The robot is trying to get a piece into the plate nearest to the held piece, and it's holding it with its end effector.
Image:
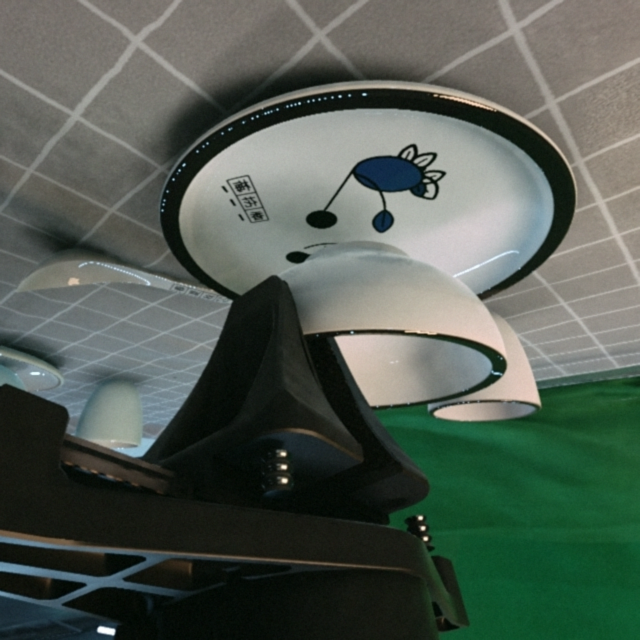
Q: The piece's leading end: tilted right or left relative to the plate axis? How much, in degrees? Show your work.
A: Leading end at (356, 270)
50 mm back along its center line: (361, 375)
If it were straight, that would be at (358, 376)
The difference has a component of 2.8 px right
At about 2.42 px/mm, that's 2.8 / 2.42 = 1.2 mm
Its tail end leans asin(1.2 / 50) = 1° that way, so its leading end points left
Answer: Left, 1°
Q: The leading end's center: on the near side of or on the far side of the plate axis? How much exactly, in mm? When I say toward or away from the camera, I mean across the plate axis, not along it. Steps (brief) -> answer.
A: Leading end at (356, 270), plate at (358, 253)
Gap along the axis ≈ 15.7 mm
Pushed straight in, it lands at (356, 240)
Its miss has a component of 12.5 px to the near side
Scale that way ≈ 1.1 px/mm
Offset = 12.5 / 1.1 = 11.4 mm
Answer: Near side, 11.4 mm
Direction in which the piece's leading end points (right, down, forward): [-0.01, -0.92, 0.40]
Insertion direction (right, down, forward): [0.01, -0.92, 0.38]
